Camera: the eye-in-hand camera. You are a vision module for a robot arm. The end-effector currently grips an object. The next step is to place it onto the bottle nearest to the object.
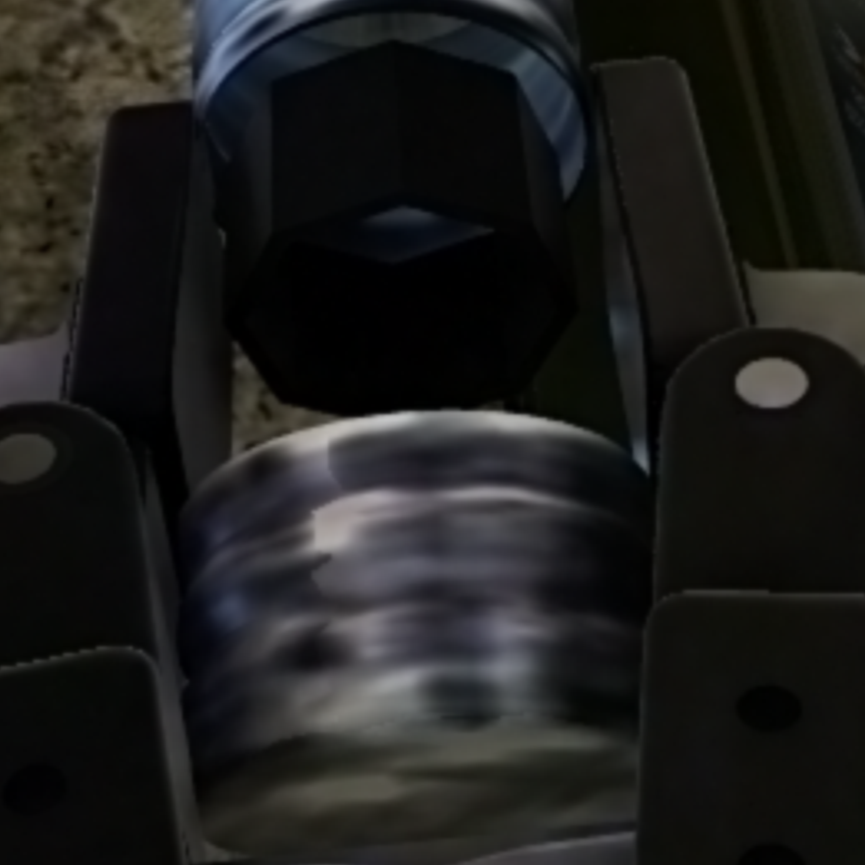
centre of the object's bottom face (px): (417, 507)
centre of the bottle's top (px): (403, 315)
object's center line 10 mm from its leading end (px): (426, 666)
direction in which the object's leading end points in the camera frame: [-0.08, -0.82, 0.56]
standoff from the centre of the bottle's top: 18.1 mm
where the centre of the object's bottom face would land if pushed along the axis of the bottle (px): (403, 290)
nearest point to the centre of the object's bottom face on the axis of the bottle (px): (417, 532)
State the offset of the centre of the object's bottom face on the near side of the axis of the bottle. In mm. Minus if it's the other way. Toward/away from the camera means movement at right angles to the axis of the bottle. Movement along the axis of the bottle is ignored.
2.5
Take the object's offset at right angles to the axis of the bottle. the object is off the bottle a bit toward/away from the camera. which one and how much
toward, 2.5 mm
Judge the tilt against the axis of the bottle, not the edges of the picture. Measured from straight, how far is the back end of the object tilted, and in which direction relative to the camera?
15.0°, away from the camera
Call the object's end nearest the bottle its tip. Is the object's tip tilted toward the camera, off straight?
Yes.
